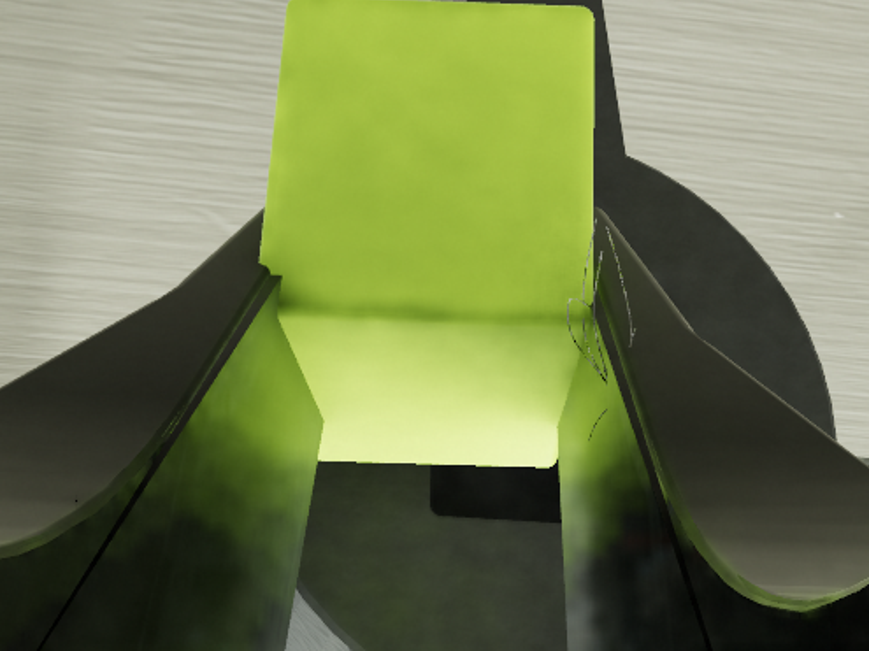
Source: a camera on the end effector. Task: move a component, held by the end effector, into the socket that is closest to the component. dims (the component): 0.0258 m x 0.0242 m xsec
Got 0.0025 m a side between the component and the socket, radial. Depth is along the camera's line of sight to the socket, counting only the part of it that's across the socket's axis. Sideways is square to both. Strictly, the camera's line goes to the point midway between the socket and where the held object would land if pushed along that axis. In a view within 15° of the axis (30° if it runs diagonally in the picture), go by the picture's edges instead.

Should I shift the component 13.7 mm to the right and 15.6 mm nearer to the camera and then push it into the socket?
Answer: No. That move goes the wrong way. Tilt the component's back end 7 degrees to the right and 14 degrees further from the camera, pivoting on its leading end. Move the component 13.7 mm to the right and 15.6 mm further from the camera. Then guide it straight in.
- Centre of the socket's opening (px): (549, 396)
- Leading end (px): (440, 337)
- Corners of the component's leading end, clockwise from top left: (332, 213), (560, 221), (556, 469), (311, 462)
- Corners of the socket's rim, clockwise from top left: (433, 269), (654, 291), (672, 530), (429, 515)
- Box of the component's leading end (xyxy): [311, 213, 560, 469]
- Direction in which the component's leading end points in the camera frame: [-0.04, 0.48, 0.88]
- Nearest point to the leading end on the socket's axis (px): (619, 293)
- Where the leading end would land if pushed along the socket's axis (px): (388, 439)
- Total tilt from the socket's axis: 15 degrees
